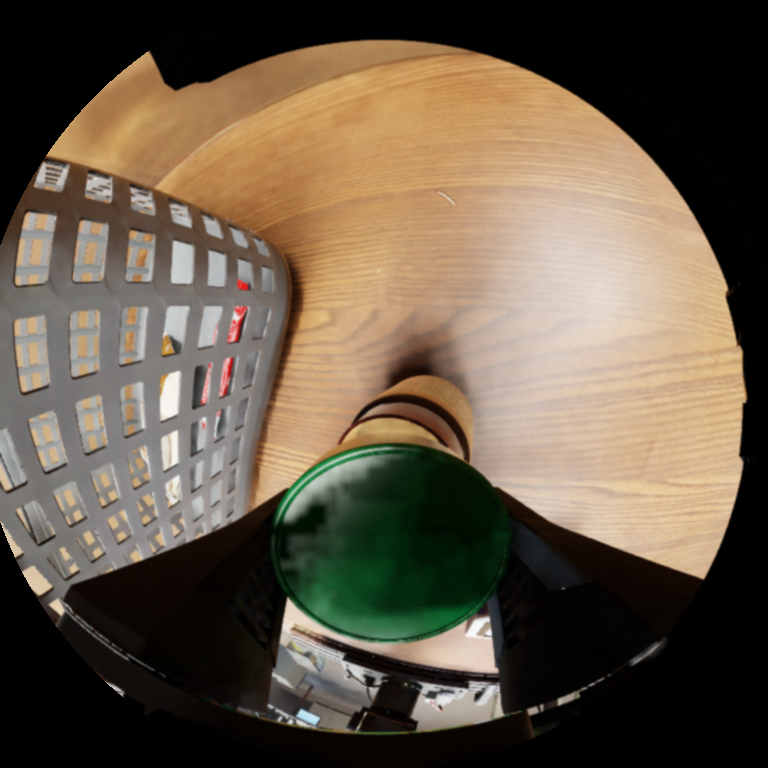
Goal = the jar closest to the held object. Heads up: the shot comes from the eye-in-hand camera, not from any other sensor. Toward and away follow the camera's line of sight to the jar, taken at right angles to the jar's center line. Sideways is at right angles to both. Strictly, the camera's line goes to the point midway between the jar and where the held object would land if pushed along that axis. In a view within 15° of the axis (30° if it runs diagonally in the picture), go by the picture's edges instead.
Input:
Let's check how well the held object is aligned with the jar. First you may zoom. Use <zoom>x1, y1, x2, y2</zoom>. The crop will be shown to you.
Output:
<zoom>260, 290, 610, 640</zoom>
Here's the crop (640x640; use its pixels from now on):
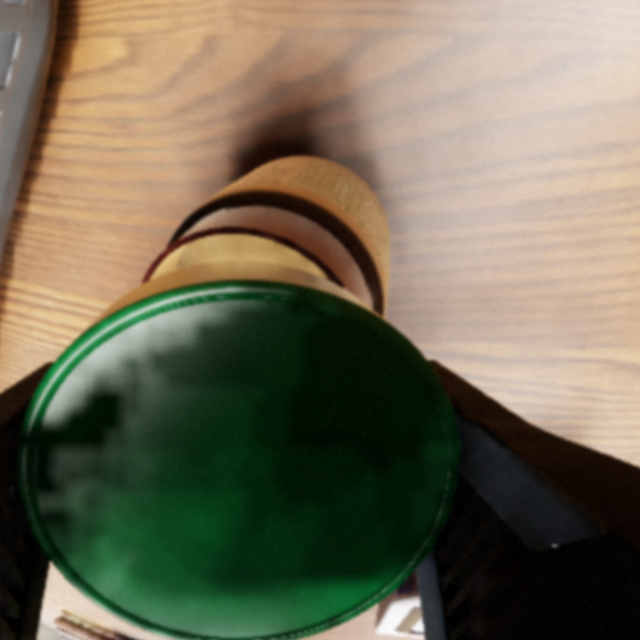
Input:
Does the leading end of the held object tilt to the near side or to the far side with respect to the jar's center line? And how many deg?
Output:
Far side, 22 degrees
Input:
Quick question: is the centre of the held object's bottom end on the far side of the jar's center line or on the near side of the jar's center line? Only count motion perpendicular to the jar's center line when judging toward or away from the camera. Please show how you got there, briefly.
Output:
Leading end at (237, 443), jar at (243, 341)
Gap along the axis ≈ 37.6 mm
Pushed straight on, it lands at (286, 343)
Its miss has a component of 17.6 px to the near side
Scale that way ≈ 3.42 px/mm
Offset = 17.6 / 3.42 = 5.1 mm
So: Near side
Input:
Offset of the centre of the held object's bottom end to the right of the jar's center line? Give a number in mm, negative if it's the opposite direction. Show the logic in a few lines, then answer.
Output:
Leading end at (237, 443), jar at (243, 341)
Gap along the axis ≈ 37.6 mm
Pushed straight on, it lands at (286, 343)
Its miss has a component of 39.4 px right
Scale that way ≈ 4.12 px/mm
Offset = 39.4 / 4.12 = 9.6 mm
So: +9.6
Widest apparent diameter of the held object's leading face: 365 px
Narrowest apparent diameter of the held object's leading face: 318 px
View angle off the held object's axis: 26 degrees
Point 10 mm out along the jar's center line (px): (230, 361)
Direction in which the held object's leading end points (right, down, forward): [-0.01, 0.07, 1.00]
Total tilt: 25 degrees
